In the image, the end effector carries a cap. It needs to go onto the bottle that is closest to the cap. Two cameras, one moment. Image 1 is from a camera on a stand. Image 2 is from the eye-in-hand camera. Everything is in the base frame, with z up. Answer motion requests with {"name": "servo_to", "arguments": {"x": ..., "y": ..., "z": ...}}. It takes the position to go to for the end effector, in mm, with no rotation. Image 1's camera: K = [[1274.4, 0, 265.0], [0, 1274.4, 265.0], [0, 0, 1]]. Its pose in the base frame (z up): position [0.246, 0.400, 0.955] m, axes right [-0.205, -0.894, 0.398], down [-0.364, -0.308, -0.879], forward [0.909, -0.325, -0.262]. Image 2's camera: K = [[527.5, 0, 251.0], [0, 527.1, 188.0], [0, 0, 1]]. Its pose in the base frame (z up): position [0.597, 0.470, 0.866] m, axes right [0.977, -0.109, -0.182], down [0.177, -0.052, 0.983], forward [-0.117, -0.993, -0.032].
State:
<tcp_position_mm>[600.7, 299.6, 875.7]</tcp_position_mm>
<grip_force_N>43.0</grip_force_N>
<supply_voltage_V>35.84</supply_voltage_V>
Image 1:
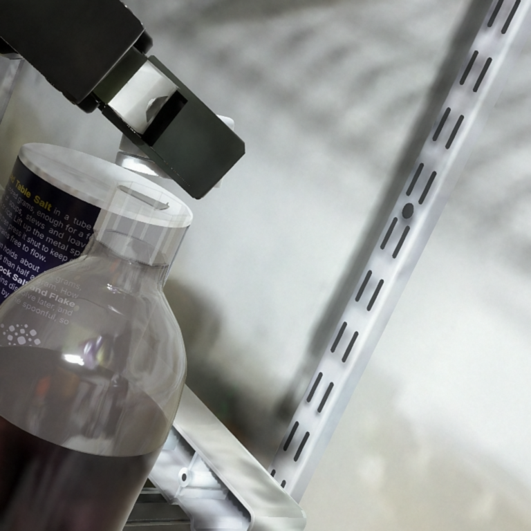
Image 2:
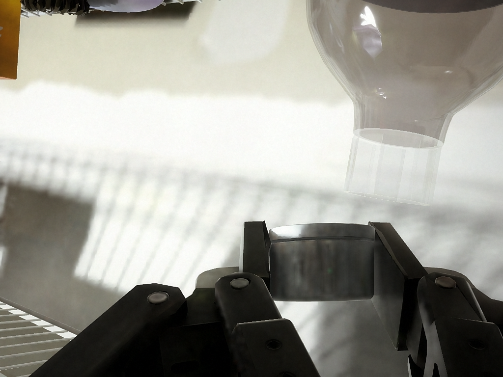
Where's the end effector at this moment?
[600.7, 299.6, 875.7]
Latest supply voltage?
35.84 V
